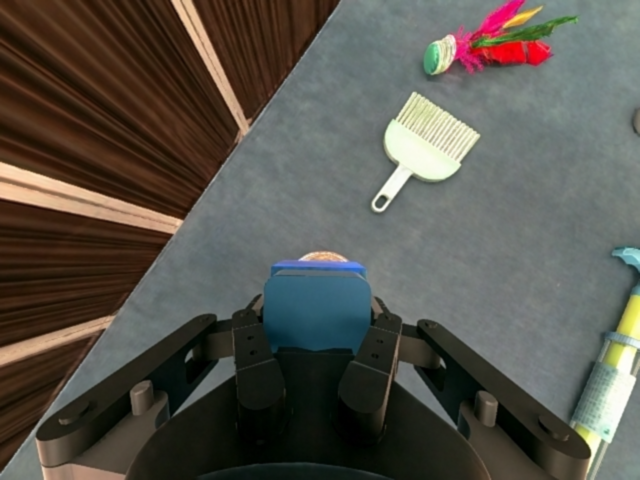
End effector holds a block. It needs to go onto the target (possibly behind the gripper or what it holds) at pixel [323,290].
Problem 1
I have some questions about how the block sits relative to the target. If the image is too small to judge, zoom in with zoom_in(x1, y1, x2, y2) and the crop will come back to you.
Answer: zoom_in(230, 220, 390, 380)
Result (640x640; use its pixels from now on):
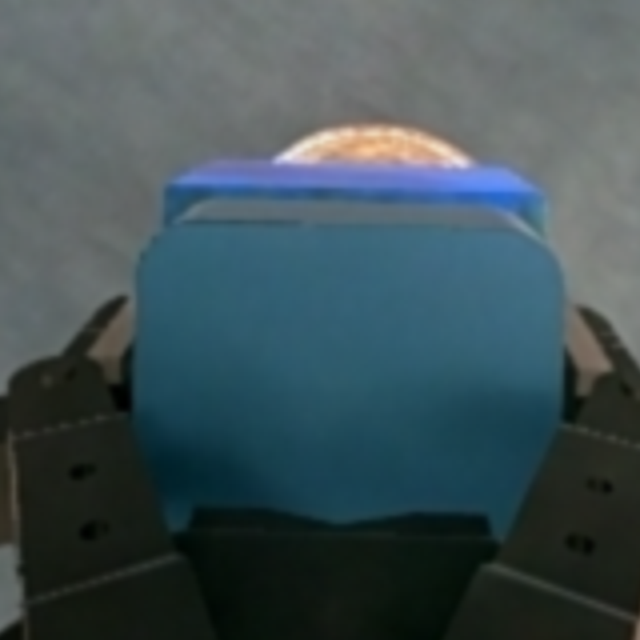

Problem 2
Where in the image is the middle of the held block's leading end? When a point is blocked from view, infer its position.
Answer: x=355, y=312

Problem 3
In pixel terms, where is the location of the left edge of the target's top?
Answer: x=214, y=280

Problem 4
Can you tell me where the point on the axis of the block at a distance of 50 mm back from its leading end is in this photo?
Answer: x=347, y=416

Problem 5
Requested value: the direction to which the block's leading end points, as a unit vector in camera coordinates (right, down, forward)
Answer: [0.02, 0.00, 1.00]

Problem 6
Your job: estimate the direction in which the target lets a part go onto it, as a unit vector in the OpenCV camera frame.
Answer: [0.01, 0.12, 0.99]

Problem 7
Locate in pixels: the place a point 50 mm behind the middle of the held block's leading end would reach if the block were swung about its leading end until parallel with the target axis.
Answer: x=349, y=372

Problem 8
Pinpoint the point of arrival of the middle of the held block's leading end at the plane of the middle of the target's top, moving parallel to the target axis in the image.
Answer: x=357, y=284

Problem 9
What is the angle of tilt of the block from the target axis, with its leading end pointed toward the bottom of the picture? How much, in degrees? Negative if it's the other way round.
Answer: -7

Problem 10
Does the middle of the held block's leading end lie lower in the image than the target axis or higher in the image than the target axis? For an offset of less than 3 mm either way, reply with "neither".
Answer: neither
